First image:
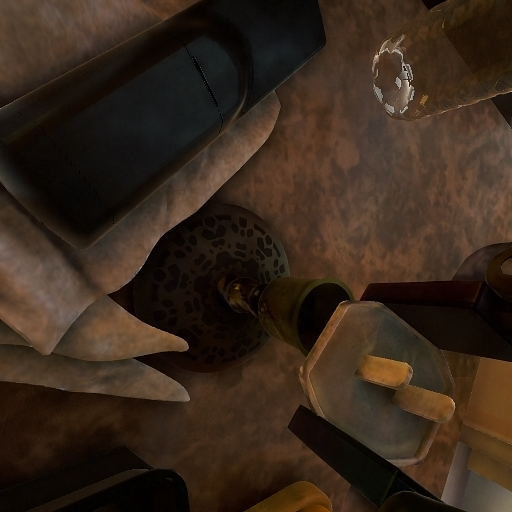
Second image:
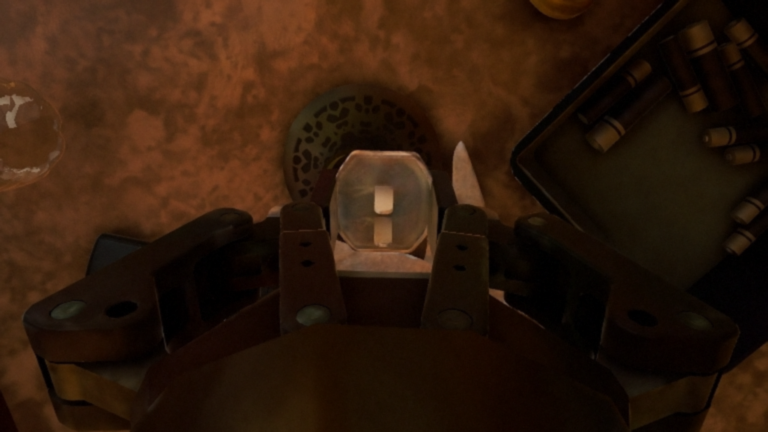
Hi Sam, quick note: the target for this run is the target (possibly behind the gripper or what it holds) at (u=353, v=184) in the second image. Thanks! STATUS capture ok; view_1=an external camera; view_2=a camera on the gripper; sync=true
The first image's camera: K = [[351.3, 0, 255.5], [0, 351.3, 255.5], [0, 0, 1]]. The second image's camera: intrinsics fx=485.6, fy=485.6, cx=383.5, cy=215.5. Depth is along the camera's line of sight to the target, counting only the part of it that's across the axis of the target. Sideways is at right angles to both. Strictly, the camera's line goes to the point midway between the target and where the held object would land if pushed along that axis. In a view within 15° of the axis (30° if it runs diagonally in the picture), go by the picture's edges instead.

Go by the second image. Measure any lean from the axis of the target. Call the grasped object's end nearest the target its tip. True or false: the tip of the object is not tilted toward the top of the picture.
False

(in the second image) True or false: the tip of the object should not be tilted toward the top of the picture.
True

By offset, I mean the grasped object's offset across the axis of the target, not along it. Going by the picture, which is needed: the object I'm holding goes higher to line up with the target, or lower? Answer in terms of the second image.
higher

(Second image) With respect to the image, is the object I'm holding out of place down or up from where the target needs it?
down

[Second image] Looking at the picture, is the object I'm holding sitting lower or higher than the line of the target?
lower

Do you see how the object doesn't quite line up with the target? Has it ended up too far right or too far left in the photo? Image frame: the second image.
It's ended up too far right.

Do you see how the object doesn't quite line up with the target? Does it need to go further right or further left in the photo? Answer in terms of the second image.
It needs to go further left.
